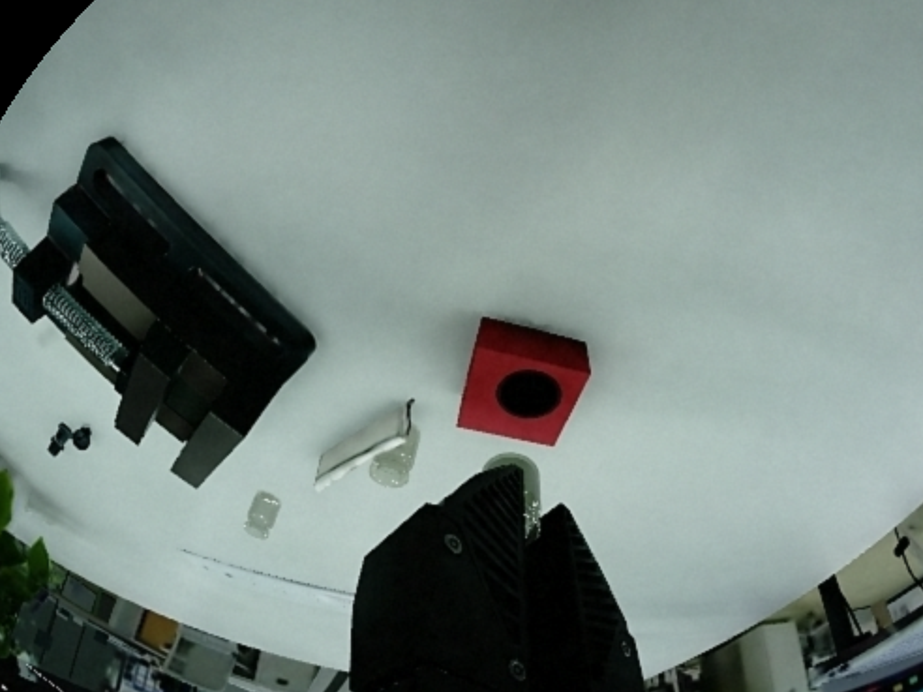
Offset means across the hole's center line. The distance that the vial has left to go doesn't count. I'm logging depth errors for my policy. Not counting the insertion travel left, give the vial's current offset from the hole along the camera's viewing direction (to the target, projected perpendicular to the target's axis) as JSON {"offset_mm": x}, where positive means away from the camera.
{"offset_mm": 13.8}
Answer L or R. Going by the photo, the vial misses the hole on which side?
L
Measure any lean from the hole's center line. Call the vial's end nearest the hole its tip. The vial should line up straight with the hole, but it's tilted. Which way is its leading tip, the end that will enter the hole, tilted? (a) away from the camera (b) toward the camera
a
